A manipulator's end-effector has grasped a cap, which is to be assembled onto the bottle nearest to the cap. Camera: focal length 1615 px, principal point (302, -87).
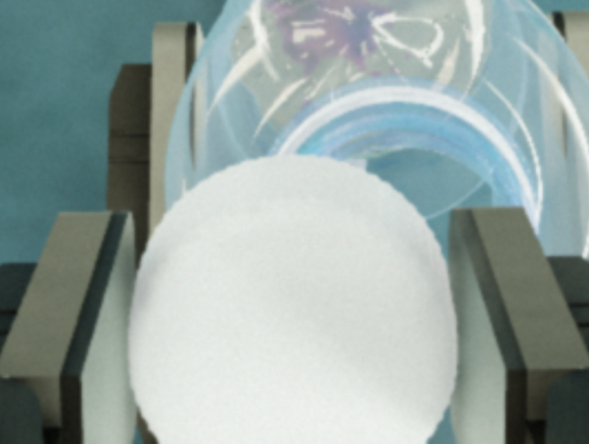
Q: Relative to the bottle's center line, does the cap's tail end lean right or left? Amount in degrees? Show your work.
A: Leading end at (293, 302)
10 mm back along its center line: (292, 350)
If it were straight, that would be at (291, 336)
The difference has a component of 0.8 px right
At about 10.67 px/mm, that's 0.8 / 10.67 = 0.1 mm
Its tail end leans asin(0.1 / 10) = 1° that way, so its leading end points left
Final answer: 1 deg right

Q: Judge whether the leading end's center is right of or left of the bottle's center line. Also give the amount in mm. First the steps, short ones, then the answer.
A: Leading end at (293, 302), bottle at (403, 260)
Gap along the axis ≈ 8.8 mm
Pushed straight on, it lands at (294, 276)
Its miss has a component of 109.2 px left
Scale that way ≈ 9.51 px/mm
Offset = 109.2 / 9.51 = 11.5 mm
Final answer: 11.5 mm left

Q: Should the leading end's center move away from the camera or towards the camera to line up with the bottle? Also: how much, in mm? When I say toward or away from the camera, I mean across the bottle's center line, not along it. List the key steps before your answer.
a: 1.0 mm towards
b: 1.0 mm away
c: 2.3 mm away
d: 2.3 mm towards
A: Leading end at (293, 302), bottle at (403, 260)
Gap along the axis ≈ 8.8 mm
Pushed straight on, it lands at (294, 276)
Its miss has a component of 9.7 px away from the camera
Scale that way ≈ 9.34 px/mm
Offset = 9.7 / 9.34 = 1.0 mm
Final answer: a

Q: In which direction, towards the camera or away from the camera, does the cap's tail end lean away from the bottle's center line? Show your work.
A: If it were straight, the cap would be seen about 18° from end-on
It's seen about 26° from end-on
Its tail end leans 26 - 18 = 8° away from the camera, so its leading end points towards the camera
Final answer: Away

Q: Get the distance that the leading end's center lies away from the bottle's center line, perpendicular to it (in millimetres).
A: 11.5
